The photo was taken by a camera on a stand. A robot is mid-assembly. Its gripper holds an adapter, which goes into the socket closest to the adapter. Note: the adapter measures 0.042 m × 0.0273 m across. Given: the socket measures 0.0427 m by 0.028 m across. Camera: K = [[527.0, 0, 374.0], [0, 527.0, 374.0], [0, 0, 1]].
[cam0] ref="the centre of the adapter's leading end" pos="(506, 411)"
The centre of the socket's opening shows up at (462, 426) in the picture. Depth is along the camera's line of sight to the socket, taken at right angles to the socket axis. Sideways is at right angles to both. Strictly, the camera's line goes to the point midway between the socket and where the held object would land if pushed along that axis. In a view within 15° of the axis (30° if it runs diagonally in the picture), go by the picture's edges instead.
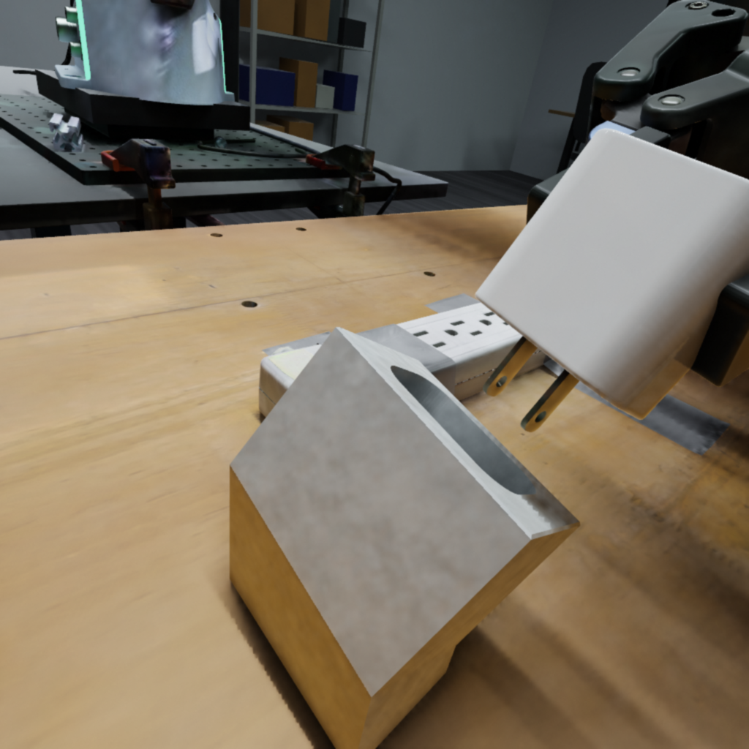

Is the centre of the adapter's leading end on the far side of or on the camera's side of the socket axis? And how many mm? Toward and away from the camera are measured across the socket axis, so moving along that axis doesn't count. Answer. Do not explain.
camera's side, 3.2 mm
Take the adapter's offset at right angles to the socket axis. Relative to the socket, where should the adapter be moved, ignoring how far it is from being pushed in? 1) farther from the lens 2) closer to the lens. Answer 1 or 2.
1
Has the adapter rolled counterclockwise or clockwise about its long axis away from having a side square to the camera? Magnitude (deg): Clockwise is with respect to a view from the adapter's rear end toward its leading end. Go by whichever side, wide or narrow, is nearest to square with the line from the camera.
clockwise, 27 deg
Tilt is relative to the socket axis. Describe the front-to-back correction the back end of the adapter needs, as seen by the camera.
Leaning away from the camera
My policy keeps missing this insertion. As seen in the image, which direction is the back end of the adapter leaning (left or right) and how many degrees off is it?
Left, 3 degrees
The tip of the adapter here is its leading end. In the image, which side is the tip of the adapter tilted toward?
Right
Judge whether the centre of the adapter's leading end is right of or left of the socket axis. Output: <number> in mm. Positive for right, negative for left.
5.0
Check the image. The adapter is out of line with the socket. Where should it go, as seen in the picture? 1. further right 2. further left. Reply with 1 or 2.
2
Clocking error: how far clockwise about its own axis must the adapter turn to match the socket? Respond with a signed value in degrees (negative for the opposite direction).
-8
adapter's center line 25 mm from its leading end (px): (580, 321)
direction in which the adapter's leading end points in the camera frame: [-0.56, 0.78, 0.27]
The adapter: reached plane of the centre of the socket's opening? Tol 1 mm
no
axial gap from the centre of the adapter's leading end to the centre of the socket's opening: 10.1 mm
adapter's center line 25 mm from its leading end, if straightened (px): (584, 325)
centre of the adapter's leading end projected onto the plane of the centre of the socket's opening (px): (476, 443)
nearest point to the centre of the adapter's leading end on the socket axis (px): (490, 395)
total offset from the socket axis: 6.0 mm
